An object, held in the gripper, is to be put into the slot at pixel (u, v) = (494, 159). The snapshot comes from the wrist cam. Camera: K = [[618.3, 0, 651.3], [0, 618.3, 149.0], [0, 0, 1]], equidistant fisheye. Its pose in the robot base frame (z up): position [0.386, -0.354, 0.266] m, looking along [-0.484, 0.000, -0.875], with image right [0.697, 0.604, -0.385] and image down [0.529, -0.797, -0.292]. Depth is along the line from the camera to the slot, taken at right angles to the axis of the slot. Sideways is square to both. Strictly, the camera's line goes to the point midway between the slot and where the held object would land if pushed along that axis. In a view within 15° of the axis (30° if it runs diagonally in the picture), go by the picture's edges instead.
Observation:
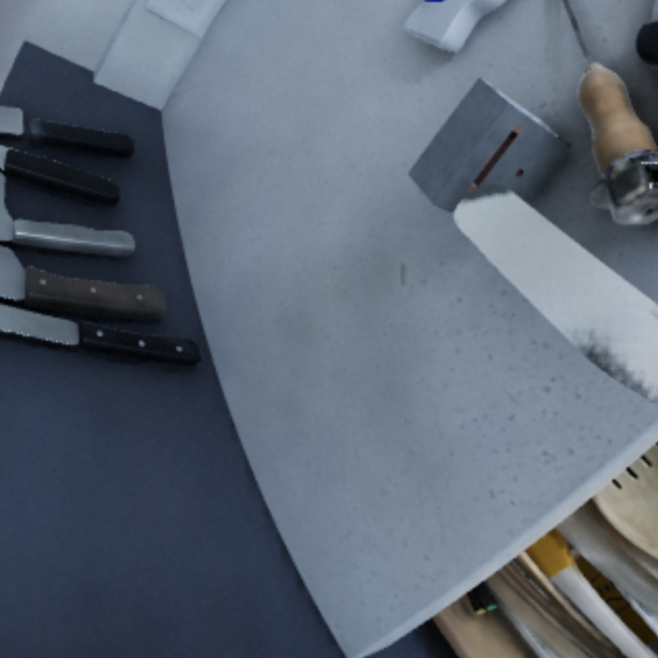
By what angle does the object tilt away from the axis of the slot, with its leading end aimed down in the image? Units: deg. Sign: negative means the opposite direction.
4
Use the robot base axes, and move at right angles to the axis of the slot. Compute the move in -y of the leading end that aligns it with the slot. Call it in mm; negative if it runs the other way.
-18
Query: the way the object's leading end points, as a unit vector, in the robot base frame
[-0.97, -0.12, -0.20]
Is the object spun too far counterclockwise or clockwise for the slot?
Clockwise
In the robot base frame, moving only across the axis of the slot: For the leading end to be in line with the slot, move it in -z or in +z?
-z
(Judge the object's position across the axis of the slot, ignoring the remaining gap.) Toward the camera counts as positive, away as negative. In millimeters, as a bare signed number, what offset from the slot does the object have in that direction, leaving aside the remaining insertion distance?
4
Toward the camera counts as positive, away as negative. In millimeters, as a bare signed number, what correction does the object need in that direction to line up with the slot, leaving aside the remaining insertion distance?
-4
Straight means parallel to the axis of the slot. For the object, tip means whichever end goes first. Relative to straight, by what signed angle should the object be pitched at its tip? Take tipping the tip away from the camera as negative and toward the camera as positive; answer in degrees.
+13°
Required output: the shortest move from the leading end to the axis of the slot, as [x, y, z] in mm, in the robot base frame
[0.0, 18.3, -8.8]
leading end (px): (469, 195)
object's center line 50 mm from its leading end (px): (527, 247)
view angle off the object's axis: 38°
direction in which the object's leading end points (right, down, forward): [-0.67, -0.36, 0.65]
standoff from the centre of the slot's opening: 8 mm
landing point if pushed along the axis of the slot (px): (460, 185)
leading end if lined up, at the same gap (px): (503, 168)
